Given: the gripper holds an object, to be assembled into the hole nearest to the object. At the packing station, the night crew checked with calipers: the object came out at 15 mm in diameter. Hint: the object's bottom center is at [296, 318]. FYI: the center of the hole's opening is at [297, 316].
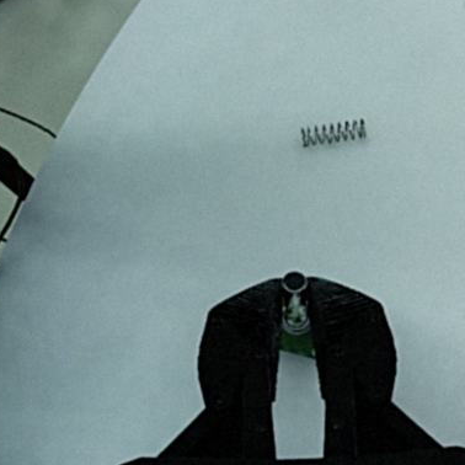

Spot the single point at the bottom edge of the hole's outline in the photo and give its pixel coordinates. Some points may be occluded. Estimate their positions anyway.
[298, 332]

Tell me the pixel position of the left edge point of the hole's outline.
[282, 317]

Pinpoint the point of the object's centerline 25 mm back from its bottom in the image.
[295, 305]

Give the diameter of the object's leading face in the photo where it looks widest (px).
27 px

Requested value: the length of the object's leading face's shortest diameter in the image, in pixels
25 px

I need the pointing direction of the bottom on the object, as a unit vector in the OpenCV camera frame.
[0.05, 0.64, 0.77]

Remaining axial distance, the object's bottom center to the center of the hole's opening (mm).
8 mm

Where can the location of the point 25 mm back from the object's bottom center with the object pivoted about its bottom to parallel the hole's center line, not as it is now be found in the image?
[286, 307]

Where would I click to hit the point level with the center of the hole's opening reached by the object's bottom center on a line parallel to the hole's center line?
[298, 321]

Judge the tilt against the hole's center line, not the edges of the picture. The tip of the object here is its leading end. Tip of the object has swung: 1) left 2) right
1

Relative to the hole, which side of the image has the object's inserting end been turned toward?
Left

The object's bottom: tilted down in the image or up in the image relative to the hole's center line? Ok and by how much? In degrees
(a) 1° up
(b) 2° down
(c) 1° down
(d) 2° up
b

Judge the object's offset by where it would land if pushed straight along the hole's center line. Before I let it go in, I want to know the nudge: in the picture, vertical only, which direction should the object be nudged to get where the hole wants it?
Up

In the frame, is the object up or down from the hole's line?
It's down from the line in the frame.

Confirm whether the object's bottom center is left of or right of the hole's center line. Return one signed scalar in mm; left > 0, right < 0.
-1
